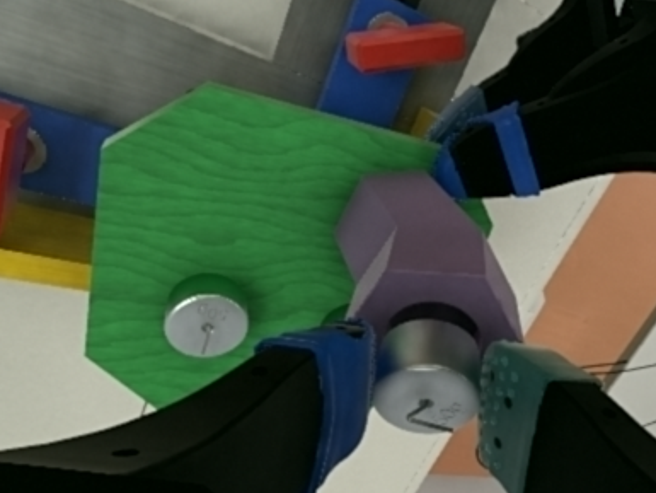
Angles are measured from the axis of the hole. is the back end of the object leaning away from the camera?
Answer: yes
